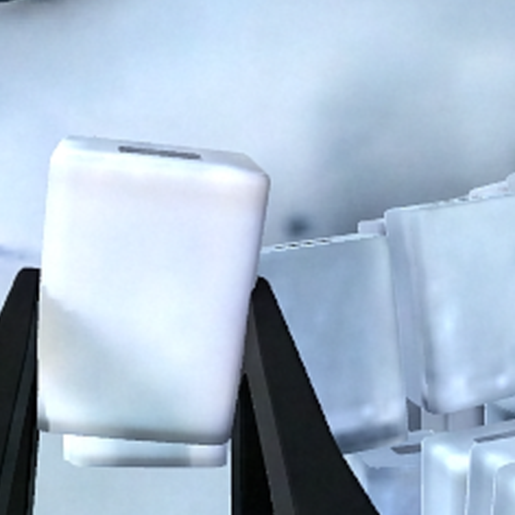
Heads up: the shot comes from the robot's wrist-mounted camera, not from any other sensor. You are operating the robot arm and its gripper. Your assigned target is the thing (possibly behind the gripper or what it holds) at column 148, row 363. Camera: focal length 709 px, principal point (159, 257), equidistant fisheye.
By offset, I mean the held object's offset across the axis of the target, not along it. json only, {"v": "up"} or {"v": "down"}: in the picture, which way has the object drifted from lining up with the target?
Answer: {"v": "up"}
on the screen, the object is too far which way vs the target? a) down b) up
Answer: b
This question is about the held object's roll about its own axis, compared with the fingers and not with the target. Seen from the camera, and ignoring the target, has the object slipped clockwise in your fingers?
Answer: Yes
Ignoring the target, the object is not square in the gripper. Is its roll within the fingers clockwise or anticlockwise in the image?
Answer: Clockwise
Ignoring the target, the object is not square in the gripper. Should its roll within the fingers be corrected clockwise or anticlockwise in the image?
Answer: Anticlockwise
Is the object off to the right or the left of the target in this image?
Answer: The left
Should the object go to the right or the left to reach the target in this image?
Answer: The right
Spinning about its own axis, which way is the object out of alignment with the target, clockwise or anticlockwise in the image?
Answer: It's out clockwise.
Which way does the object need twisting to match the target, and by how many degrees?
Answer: Counterclockwise, 6°
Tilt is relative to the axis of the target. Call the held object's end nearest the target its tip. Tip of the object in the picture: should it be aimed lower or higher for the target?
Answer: lower
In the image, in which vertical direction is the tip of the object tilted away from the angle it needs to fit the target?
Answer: Up
